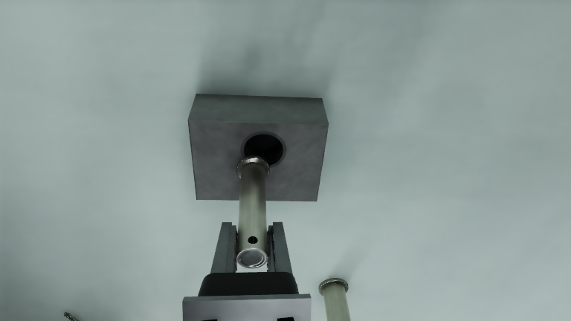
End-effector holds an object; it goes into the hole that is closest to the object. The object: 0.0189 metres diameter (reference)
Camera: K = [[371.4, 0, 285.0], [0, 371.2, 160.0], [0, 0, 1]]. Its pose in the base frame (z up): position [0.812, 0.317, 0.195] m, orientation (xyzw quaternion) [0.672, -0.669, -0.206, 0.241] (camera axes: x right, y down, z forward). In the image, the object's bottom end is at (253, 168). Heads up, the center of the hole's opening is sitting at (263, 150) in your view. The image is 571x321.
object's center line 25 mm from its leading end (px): (252, 198)
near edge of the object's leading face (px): (253, 154)
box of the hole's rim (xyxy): [243, 134, 283, 166]
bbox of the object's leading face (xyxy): [236, 154, 269, 181]
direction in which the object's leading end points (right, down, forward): [-0.07, -0.60, 0.80]
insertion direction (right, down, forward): [-0.05, -0.60, 0.80]
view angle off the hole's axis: 35 degrees
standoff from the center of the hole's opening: 0 mm
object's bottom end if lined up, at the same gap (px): (263, 150)
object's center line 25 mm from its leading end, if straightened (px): (251, 198)
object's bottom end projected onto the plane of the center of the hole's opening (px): (253, 168)
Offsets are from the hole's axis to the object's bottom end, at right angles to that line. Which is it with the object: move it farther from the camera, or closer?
Move it closer to the camera, 12 mm.
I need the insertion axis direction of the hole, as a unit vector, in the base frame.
[0.00, 0.00, -1.00]
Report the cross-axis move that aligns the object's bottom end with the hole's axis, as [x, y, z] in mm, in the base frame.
[12.0, -6.1, 0.0]
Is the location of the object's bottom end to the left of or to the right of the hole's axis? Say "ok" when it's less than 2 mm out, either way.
left
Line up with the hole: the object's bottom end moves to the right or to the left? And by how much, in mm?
6 mm right
